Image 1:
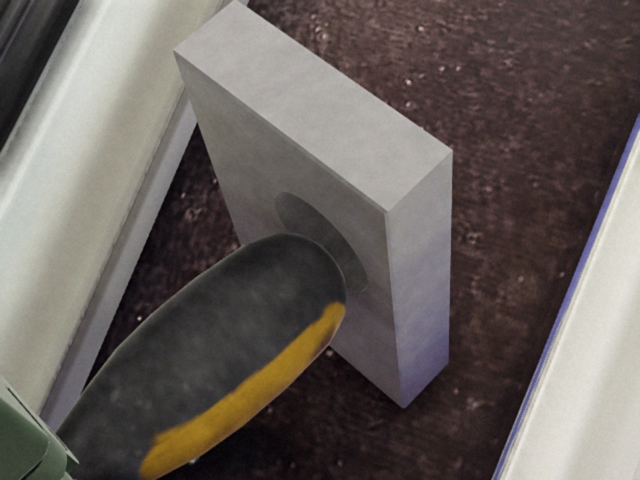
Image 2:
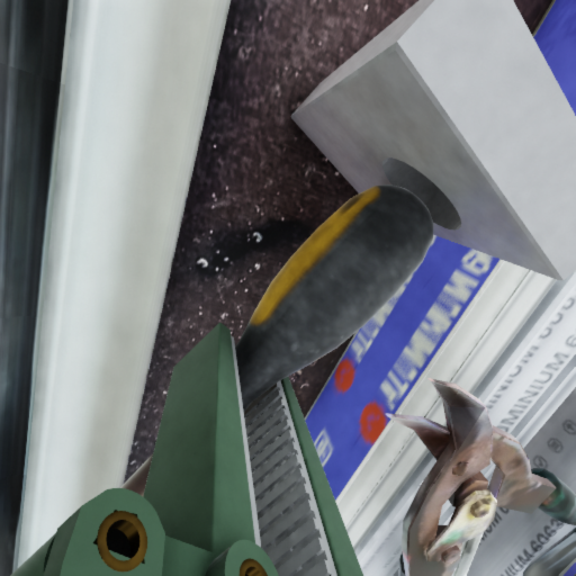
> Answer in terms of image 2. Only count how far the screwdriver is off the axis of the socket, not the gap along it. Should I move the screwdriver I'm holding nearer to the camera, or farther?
I should move it nearer.

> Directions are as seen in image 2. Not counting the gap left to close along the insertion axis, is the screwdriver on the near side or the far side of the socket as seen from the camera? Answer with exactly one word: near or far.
far

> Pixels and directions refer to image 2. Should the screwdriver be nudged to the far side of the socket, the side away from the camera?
No

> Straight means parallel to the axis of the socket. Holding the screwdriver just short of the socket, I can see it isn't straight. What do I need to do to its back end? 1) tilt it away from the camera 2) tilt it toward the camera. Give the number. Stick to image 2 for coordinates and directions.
1
